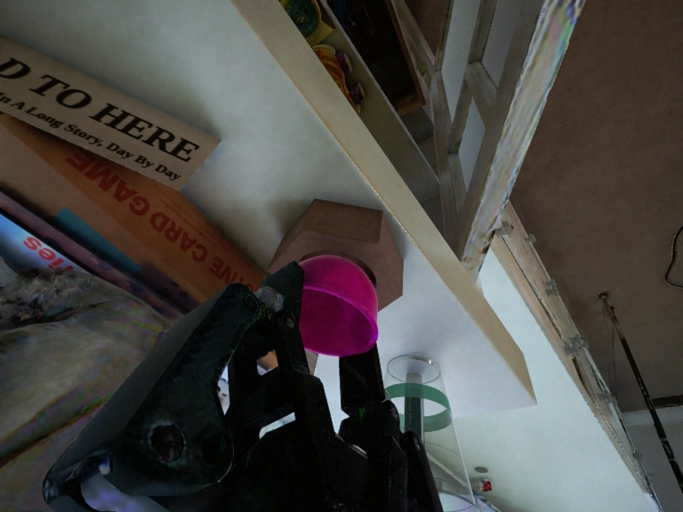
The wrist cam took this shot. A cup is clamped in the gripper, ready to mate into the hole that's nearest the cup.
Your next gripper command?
Tilt the cup's back end 4.1° right and 3.8° toward the camera, pivoting on its leading end. Shift the cup 0.8 mm left and 21.2 mm away from the camera. Then guide it straight in.
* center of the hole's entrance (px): (334, 282)
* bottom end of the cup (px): (337, 276)
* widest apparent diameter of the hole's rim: 86 px
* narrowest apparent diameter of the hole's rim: 59 px
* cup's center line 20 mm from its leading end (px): (327, 302)
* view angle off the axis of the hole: 46.7°
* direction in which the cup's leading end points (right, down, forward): [0.24, -0.68, 0.70]
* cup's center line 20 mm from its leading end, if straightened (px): (330, 302)
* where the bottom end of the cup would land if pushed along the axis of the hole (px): (341, 260)
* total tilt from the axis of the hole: 5.6°
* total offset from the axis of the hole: 21.2 mm
